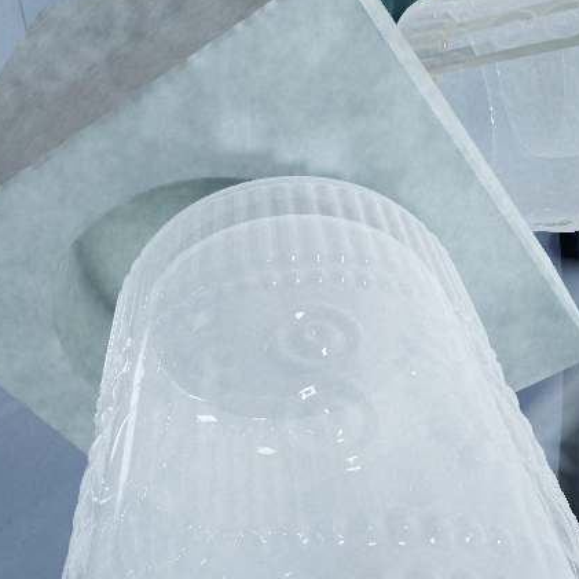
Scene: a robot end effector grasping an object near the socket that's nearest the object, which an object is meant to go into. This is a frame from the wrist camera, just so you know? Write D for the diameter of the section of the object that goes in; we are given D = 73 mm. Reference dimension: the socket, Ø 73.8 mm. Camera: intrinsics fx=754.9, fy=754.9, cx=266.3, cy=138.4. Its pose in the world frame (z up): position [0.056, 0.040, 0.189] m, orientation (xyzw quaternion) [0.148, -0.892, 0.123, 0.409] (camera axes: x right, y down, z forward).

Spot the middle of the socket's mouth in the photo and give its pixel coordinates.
(222, 318)
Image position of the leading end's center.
(287, 303)
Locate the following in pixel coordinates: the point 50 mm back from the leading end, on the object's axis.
(313, 524)
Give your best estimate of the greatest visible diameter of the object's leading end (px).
318 px
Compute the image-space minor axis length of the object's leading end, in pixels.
235 px
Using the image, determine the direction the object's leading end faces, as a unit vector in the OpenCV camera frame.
[-0.06, -0.52, 0.85]
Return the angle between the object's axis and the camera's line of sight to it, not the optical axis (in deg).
43.8°
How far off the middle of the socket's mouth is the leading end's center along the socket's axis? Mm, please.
1.7 mm
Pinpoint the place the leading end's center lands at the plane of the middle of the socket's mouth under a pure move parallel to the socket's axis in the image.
(287, 298)
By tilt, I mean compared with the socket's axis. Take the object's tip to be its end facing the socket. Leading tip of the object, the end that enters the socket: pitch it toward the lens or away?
Away
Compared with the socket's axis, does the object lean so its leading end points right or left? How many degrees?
Left, 1.9°
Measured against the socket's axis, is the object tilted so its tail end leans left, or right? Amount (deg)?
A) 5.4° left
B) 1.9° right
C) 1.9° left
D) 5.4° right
B
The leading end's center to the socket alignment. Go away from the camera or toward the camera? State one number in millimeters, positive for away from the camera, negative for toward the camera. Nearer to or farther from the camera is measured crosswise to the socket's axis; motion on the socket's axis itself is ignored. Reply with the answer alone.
5.5
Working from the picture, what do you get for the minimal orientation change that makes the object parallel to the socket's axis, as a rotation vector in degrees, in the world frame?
[0, 2, -2]
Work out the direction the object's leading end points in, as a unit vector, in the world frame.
[-0.37, -0.76, -0.54]
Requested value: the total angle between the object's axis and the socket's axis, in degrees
2.7°
